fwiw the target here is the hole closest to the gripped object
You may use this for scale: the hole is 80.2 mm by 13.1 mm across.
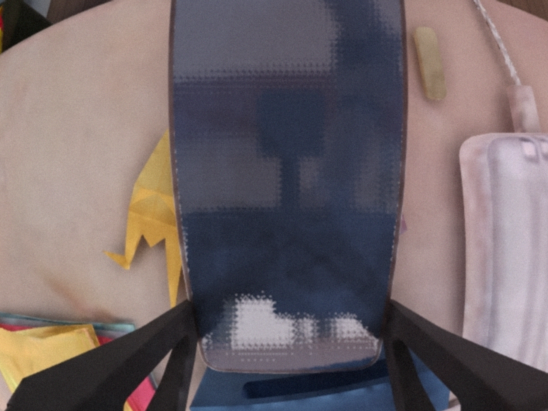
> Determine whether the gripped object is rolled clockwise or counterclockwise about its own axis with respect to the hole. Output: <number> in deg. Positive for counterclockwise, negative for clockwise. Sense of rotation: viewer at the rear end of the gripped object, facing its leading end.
0
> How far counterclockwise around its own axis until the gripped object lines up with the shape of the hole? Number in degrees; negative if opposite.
0
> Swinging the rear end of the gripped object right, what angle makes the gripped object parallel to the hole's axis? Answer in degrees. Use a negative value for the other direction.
-9
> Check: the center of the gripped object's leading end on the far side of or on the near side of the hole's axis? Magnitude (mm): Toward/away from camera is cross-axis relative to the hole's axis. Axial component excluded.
far side, 5 mm
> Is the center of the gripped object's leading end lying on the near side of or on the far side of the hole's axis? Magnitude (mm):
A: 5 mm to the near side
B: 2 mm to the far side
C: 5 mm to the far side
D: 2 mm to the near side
C
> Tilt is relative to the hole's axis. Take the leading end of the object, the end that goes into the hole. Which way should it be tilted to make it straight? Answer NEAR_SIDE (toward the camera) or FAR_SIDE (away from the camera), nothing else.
NEAR_SIDE
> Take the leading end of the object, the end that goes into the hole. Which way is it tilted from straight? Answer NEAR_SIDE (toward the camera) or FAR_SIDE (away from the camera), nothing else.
FAR_SIDE
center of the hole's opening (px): [329, 379]
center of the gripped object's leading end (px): [290, 367]
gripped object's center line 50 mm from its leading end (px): [289, 269]
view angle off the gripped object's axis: 44 deg
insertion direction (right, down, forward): [0.18, 0.97, 0.15]
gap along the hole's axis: 8 mm
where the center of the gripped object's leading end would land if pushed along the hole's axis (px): [293, 380]
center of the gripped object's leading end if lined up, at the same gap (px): [326, 366]
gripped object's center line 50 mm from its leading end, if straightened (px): [266, 263]
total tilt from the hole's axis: 14 deg
